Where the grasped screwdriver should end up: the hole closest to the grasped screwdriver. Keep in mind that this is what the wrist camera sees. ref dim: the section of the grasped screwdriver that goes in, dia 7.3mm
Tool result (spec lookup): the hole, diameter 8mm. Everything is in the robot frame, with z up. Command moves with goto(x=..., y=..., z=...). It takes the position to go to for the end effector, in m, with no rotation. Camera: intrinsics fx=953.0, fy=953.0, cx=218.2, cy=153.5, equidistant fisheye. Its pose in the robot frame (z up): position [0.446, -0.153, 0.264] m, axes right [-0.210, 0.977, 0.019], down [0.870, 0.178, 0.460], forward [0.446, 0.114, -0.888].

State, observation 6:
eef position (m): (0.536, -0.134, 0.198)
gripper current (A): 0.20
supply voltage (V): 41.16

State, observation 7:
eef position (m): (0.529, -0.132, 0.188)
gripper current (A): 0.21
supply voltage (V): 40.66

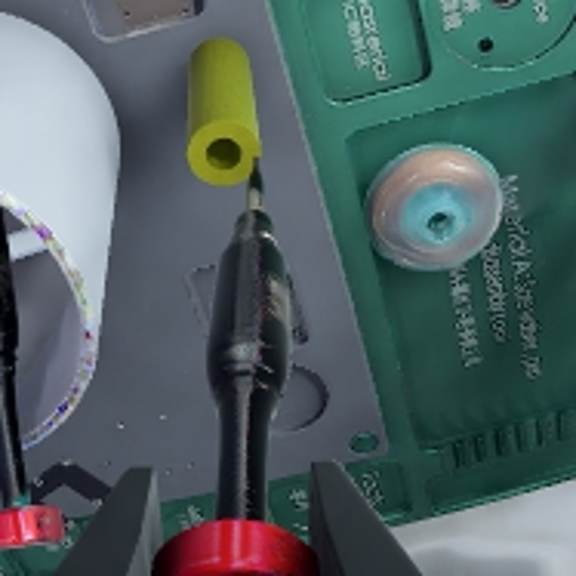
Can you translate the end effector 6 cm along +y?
goto(x=0.529, y=-0.072, z=0.188)
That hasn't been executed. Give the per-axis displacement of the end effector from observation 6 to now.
(-0.007, 0.002, -0.010)
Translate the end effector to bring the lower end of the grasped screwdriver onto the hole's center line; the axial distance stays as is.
goto(x=0.530, y=-0.139, z=0.188)
